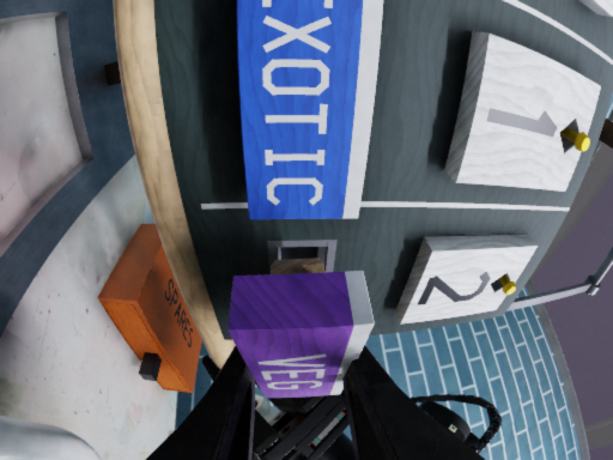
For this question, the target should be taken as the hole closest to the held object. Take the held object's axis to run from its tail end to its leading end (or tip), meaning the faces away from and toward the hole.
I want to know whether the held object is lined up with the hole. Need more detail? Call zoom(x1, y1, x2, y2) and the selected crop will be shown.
zoom(110, 100, 410, 400)
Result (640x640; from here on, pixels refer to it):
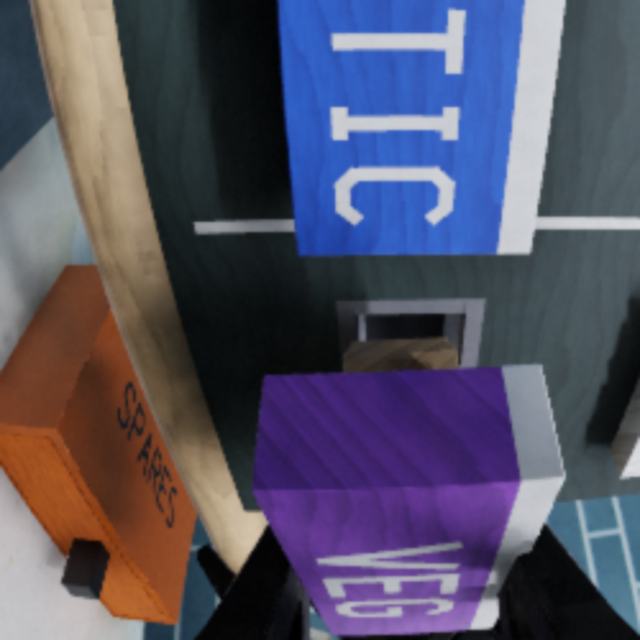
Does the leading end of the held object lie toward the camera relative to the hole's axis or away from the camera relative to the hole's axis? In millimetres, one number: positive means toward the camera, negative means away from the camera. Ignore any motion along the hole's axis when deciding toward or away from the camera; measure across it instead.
10.8
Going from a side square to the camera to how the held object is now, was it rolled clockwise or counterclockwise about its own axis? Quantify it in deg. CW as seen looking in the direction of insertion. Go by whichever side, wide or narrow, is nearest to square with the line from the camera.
clockwise, 0.5°
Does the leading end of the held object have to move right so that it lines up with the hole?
yes
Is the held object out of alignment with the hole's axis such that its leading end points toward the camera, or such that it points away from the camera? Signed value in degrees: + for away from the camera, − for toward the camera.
-6.9
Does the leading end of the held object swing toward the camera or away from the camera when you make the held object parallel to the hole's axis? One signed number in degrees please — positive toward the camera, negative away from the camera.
-6.9
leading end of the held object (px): [401, 401]
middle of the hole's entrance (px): [409, 388]
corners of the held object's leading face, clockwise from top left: [349, 338], [449, 334], [441, 448], [364, 451]
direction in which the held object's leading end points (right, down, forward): [-0.06, -0.71, 0.71]
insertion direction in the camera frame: [-0.06, -0.62, 0.79]
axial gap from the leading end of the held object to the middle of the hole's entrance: 12.6 mm
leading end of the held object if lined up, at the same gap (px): [412, 435]
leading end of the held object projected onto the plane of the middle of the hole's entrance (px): [399, 353]
